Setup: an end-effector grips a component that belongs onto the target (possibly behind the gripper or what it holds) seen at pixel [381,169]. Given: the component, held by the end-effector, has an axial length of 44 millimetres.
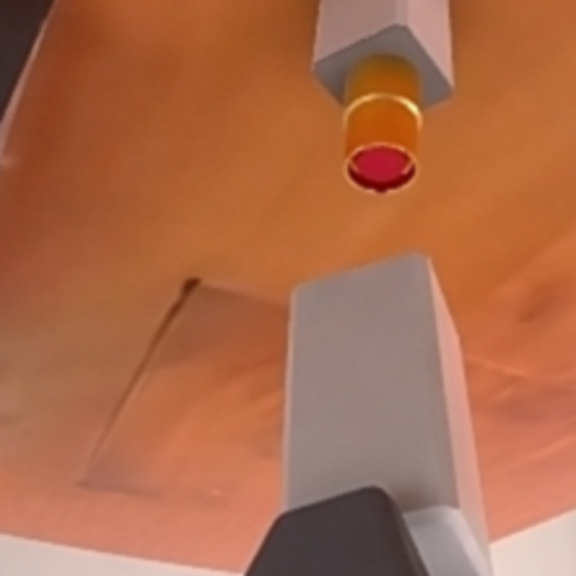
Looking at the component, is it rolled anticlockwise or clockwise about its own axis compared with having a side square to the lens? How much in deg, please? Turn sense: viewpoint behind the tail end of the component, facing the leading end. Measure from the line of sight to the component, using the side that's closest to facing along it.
anticlockwise, 16.4 degrees
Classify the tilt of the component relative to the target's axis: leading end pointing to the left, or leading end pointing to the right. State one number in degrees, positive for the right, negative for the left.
-2.5
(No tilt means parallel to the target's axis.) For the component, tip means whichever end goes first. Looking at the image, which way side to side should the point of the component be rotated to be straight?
Right
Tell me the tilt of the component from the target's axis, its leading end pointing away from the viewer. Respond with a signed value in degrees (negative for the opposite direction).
14.7
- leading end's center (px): [377, 317]
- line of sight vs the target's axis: 47.7 degrees
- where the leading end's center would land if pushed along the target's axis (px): [380, 169]
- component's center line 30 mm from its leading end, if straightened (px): [376, 504]
